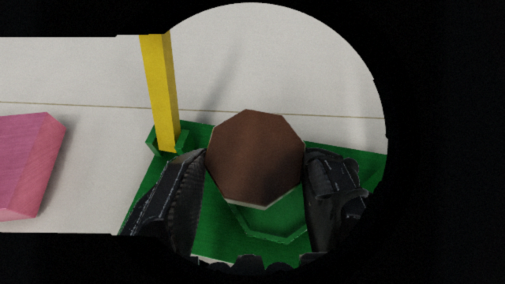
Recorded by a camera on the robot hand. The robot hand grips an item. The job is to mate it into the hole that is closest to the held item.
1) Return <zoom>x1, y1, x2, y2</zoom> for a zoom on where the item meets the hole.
<zoom>170, 94, 360, 284</zoom>
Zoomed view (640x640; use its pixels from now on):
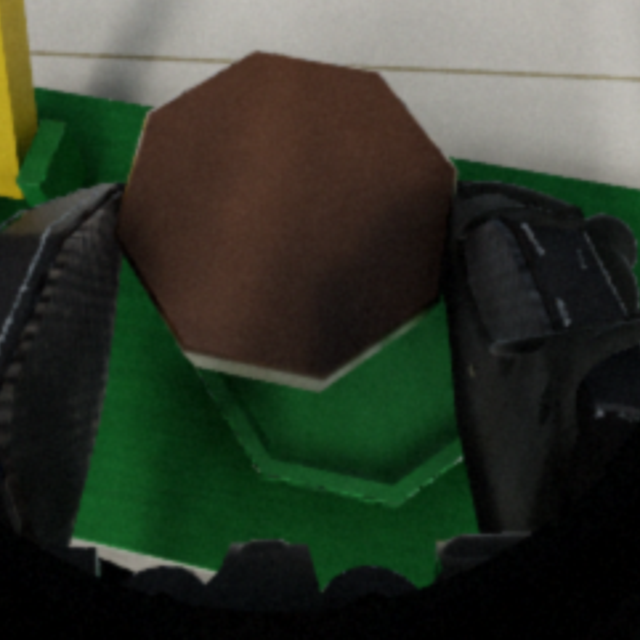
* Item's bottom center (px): [286, 236]
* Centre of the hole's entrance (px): [355, 330]
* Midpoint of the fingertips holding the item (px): [287, 195]
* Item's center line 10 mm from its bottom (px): [287, 217]
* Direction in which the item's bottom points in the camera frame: [0.01, 0.35, 0.94]
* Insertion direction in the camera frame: [0.01, 0.51, 0.86]
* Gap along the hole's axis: 25.4 mm
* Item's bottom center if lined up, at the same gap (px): [366, 275]
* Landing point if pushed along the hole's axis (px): [287, 295]
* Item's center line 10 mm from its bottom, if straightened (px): [286, 206]
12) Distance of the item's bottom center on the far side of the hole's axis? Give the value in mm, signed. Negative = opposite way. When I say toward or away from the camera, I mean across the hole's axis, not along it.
5.2
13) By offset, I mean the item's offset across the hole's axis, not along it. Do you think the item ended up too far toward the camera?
No
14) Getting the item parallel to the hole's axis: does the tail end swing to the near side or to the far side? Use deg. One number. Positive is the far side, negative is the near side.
10
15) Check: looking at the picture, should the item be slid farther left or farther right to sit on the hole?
Farther right
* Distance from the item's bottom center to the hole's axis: 13.7 mm
